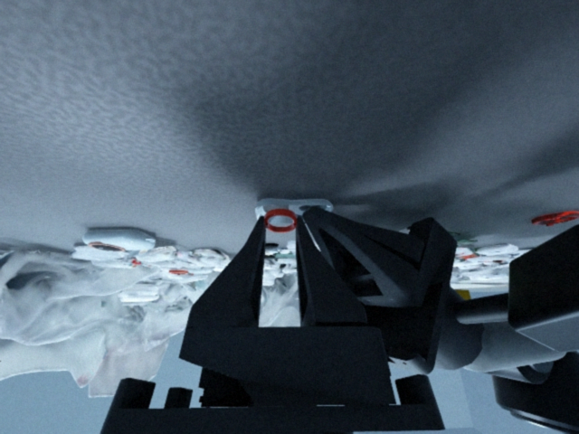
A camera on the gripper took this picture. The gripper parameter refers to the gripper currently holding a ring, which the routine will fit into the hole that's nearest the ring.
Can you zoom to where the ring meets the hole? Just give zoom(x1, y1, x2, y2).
zoom(190, 120, 380, 310)
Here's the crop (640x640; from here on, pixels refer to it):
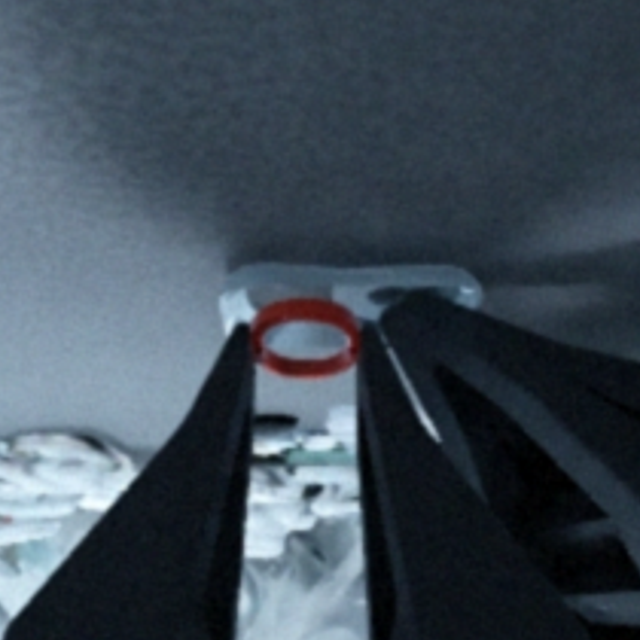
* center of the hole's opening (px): (348, 318)
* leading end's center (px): (305, 332)
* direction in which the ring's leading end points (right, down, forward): [-0.01, -0.88, 0.47]
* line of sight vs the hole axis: 68.5 deg
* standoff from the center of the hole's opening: 6.6 mm
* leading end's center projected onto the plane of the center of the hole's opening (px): (305, 302)
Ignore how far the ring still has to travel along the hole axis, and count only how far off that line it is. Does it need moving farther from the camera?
Yes.
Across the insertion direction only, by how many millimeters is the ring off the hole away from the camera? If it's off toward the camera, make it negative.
-9.0 mm
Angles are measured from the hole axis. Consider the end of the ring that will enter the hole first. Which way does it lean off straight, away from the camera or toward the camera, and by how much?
Away from the camera, 6.8°
